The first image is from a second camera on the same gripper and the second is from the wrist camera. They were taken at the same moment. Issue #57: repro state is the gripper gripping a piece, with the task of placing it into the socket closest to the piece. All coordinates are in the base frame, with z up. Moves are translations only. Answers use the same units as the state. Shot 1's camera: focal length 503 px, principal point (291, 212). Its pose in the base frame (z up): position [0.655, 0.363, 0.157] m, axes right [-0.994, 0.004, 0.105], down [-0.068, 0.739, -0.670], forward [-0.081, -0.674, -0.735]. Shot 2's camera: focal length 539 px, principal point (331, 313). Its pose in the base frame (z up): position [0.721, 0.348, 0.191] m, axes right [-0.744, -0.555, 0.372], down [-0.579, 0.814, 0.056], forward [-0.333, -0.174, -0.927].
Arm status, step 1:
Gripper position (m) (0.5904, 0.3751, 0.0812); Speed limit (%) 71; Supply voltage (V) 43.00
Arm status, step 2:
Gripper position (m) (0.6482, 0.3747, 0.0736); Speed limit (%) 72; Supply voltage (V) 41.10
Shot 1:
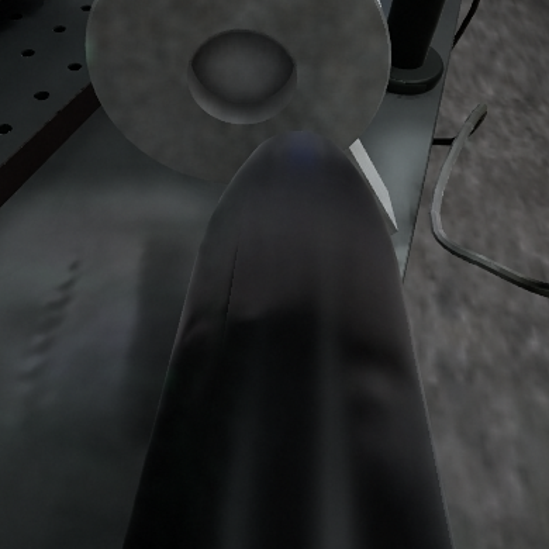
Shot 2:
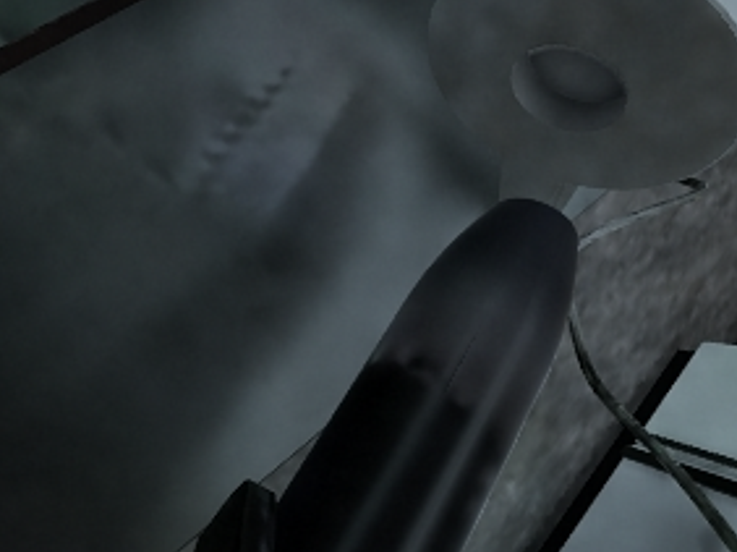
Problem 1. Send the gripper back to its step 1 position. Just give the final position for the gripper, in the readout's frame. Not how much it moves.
(0.5904, 0.3751, 0.0812)
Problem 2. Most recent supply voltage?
41.10 V
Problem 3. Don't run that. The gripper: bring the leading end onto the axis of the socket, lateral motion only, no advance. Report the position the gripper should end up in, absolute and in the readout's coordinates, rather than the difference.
(0.6625, 0.3754, 0.0766)
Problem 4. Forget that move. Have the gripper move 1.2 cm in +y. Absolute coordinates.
(0.6482, 0.3867, 0.0736)
